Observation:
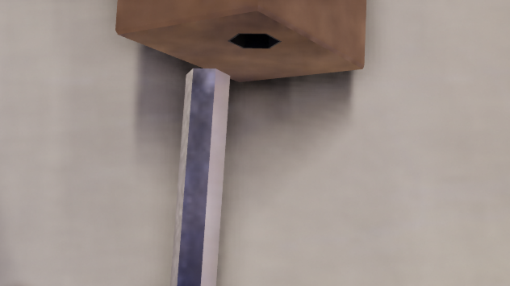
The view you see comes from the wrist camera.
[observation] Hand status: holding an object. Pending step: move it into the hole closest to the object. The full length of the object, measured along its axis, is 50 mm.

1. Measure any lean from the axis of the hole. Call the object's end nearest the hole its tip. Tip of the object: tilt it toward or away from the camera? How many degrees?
Toward, 3°

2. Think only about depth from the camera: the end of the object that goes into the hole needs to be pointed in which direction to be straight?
Toward the camera

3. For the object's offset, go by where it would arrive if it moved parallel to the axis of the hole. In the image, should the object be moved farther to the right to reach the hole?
Yes

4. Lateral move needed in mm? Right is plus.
5.6 mm

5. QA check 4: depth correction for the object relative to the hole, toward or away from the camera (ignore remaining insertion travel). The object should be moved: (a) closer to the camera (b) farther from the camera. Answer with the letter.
b

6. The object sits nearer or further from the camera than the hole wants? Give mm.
Nearer, 3.7 mm.
